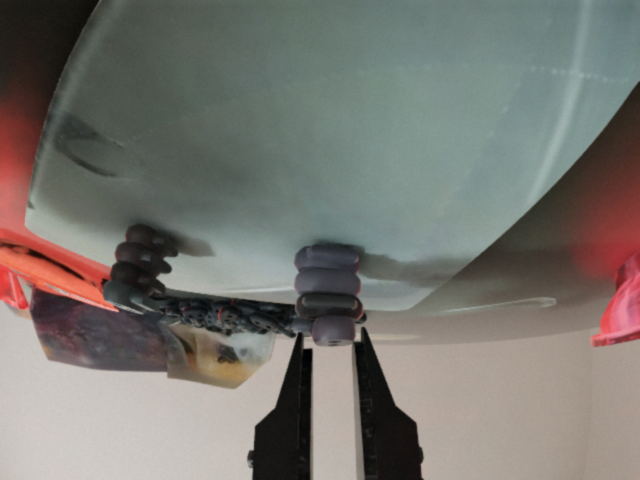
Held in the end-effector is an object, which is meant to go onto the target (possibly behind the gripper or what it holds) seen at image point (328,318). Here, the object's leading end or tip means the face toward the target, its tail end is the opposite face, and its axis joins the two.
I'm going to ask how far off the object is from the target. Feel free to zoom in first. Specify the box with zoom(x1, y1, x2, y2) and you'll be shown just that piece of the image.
zoom(290, 270, 410, 390)
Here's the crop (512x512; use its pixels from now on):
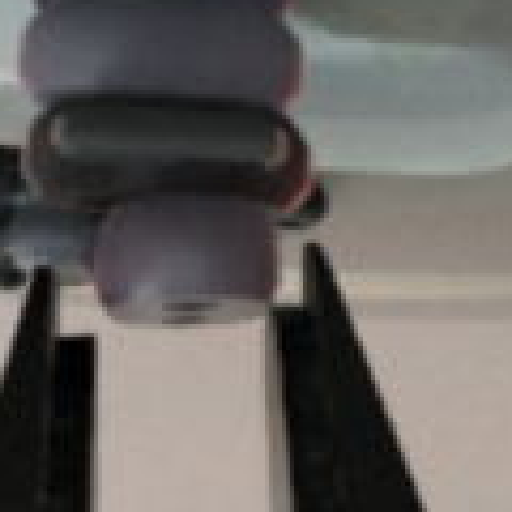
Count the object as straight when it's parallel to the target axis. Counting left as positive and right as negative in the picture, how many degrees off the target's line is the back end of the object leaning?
-5°
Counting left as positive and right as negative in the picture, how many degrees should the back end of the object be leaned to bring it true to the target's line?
5°
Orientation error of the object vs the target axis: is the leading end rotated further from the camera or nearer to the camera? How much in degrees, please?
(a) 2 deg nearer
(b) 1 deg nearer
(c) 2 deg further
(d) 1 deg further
c
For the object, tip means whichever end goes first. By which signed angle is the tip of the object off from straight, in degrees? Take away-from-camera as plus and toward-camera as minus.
+2°
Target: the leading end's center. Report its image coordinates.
[185, 220]
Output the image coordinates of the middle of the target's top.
[164, 208]
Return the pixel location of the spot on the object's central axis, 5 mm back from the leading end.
[186, 285]
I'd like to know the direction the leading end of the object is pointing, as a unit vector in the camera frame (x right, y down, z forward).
[-0.01, -0.89, 0.46]
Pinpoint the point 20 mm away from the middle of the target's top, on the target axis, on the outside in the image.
[144, 468]
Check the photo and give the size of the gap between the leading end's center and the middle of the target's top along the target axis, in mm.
0.9
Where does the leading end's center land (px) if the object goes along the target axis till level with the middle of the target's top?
[186, 209]
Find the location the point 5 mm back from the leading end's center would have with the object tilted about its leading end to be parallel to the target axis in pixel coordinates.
[180, 285]
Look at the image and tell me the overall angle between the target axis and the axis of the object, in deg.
6
